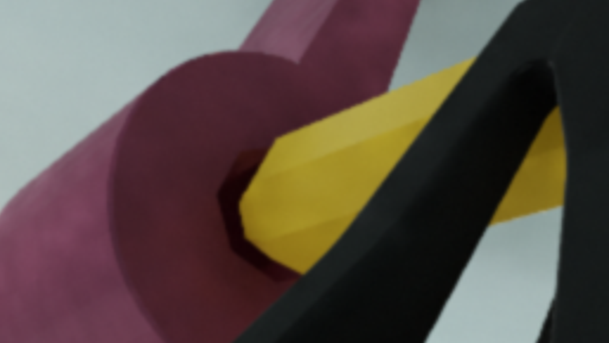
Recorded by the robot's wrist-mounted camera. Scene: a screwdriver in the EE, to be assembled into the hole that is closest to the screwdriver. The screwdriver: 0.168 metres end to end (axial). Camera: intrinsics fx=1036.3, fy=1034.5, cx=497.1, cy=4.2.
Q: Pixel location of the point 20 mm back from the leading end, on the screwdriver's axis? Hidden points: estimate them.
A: (369, 182)
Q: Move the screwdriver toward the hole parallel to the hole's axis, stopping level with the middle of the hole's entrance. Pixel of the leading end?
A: (271, 216)
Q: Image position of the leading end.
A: (275, 214)
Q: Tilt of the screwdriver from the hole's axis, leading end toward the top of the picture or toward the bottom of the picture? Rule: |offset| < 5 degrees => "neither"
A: Up
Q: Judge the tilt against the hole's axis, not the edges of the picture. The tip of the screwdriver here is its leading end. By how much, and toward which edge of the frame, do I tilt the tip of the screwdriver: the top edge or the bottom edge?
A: 7° toward the bottom edge
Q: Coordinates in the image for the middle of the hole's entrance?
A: (281, 211)
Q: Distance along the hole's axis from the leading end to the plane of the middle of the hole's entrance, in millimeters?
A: 1 mm
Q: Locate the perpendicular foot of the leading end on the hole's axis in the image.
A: (285, 209)
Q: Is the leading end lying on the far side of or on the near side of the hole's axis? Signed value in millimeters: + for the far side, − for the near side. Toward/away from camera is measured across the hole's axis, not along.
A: -2
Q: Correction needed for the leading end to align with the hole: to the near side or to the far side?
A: Far side
